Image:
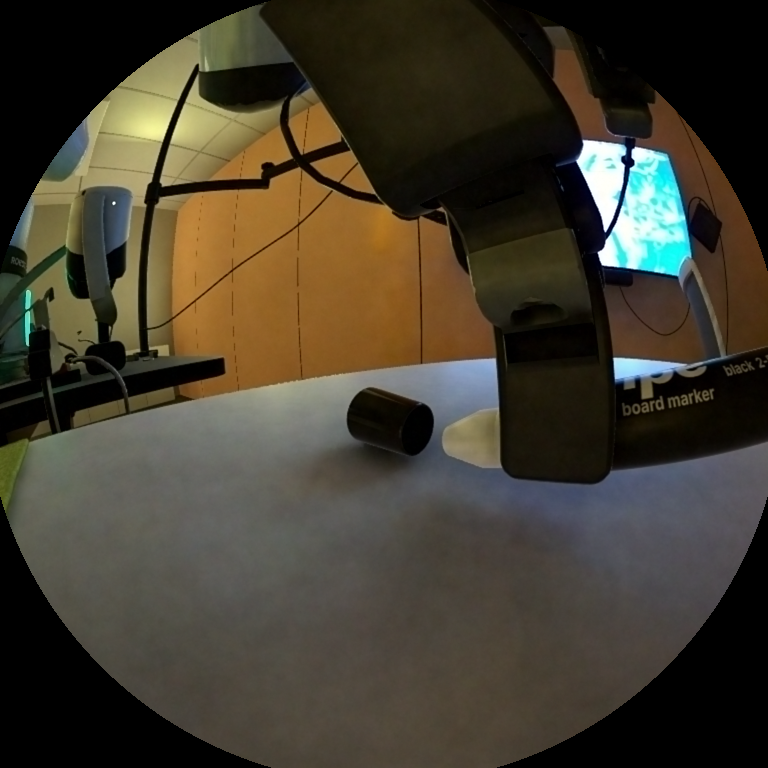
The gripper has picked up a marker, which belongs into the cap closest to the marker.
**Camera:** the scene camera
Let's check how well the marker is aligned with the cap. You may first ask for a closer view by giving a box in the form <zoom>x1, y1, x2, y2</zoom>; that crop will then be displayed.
<zoom>340, 330, 530, 520</zoom>
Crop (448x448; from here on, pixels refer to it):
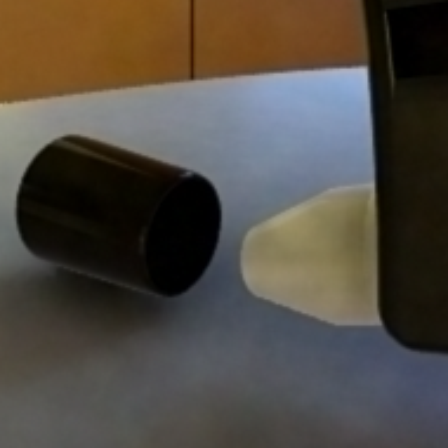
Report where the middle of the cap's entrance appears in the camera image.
(184, 236)
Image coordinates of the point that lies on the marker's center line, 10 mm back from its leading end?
(339, 256)
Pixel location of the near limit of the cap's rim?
(150, 226)
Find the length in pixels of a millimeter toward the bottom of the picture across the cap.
7.9
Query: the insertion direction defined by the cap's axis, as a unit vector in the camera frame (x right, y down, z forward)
[-0.70, -0.14, 0.70]
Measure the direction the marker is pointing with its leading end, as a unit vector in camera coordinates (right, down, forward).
[-0.70, 0.16, 0.69]
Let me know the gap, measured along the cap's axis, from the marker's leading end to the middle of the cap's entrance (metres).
0.012 m
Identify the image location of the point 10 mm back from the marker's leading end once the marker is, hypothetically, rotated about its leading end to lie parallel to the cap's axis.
(338, 283)
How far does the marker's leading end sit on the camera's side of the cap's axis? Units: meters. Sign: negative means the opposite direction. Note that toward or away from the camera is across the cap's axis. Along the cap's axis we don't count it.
0.002
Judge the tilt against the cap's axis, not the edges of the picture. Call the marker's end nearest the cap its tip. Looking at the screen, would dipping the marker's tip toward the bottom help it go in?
No
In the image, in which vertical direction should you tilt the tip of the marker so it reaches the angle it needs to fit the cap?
Up
